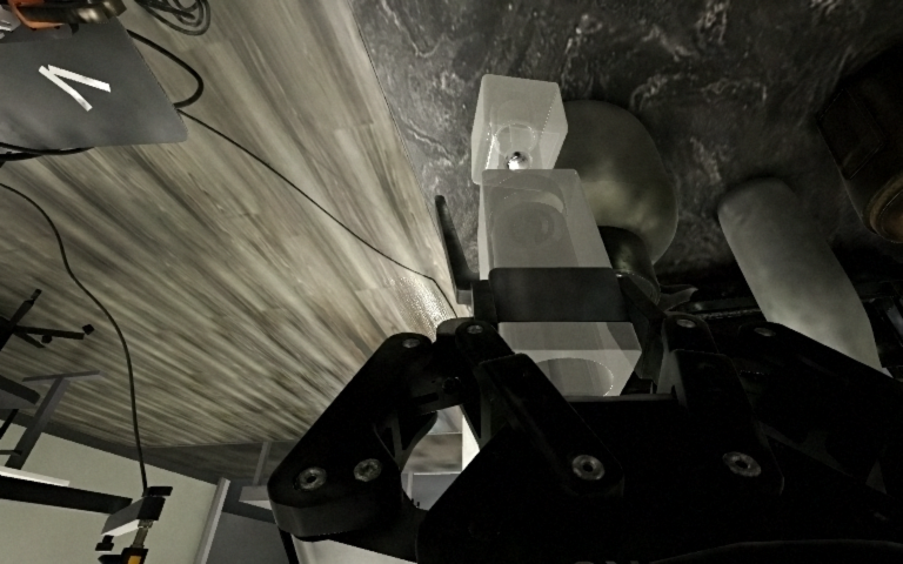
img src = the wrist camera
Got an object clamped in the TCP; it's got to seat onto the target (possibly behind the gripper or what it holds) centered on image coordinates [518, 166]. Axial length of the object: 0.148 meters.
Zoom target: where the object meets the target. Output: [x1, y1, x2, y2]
[430, 120, 600, 290]
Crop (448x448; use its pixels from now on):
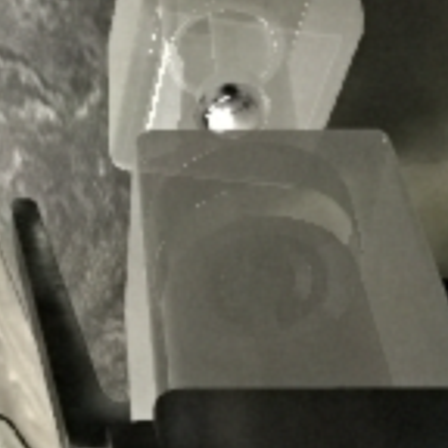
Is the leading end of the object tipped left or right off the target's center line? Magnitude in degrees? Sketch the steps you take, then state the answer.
Leading end at [247, 230]
50 mm back along its center line: [282, 411]
If it were straight, that would be at [270, 436]
The difference has a component of 14.4 px right
At about 6.01 px/mm, that's 14.4 / 6.01 = 2.4 mm
Its rear end leans asin(2.4 / 50) = 3° that way, so its leading end points left
Answer: left, 3 deg
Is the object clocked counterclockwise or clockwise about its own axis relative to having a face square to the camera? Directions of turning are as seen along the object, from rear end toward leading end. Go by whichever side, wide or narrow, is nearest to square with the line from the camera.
clockwise
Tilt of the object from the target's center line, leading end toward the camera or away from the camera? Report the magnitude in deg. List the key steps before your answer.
If it were straight, the object would be seen about 45° from end-on
It's seen about 38° from end-on
Its rear end leans 45 - 38 = 7° toward the camera, so its leading end points away from the camera
Answer: away, 7 deg
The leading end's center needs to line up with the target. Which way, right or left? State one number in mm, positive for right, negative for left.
-0.7
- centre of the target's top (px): [232, 122]
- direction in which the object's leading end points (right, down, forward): [0.00, -0.73, 0.68]
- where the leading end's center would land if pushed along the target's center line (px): [235, 120]
